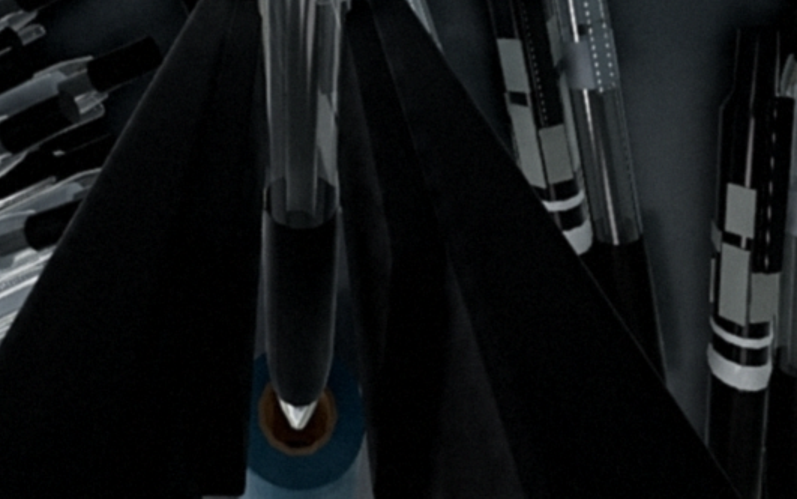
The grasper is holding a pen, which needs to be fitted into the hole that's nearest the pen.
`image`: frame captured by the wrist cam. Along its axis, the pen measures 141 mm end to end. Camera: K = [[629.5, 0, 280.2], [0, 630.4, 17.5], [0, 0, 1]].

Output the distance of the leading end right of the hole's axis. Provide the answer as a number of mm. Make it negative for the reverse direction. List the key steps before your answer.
Leading end at (298, 423), hole at (297, 410)
Gap along the axis ≈ 1.6 mm
Pushed straight in, it lands at (298, 427)
Its miss has a component of 1.1 px right
Scale that way ≈ 5.41 px/mm
Offset = 1.1 / 5.41 = 0.2 mm
Final answer: 0.2
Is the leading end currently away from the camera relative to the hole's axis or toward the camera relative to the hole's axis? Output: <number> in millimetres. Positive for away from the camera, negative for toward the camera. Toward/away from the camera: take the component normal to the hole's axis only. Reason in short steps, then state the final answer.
Leading end at (298, 423), hole at (297, 410)
Gap along the axis ≈ 1.6 mm
Pushed straight in, it lands at (298, 427)
Its miss has a component of 16.3 px toward the camera
Scale that way ≈ 5.93 px/mm
Offset = 16.3 / 5.93 = 2.7 mm
Final answer: -2.7
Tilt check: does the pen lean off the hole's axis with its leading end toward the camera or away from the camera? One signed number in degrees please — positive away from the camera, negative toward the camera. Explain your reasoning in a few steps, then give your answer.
Leading end at (298, 423)
50 mm back along its center line: (300, 234)
If it were straight, that would be at (301, 258)
The difference has a component of 23.9 px away from the camera
At about 6.29 px/mm, that's 23.9 / 6.29 = 3.8 mm
Its back end leans asin(3.8 / 50) = 4° that way, so its leading end points toward the camera
Final answer: -4
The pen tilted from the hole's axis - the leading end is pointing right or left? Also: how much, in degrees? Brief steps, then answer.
Leading end at (298, 423)
50 mm back along its center line: (300, 234)
If it were straight, that would be at (301, 258)
The difference has a component of 1.3 px left
At about 7.22 px/mm, that's 1.3 / 7.22 = 0.2 mm
Its back end leans asin(0.2 / 50) = 0° that way
Final answer: 0°
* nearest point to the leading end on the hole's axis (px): (297, 406)
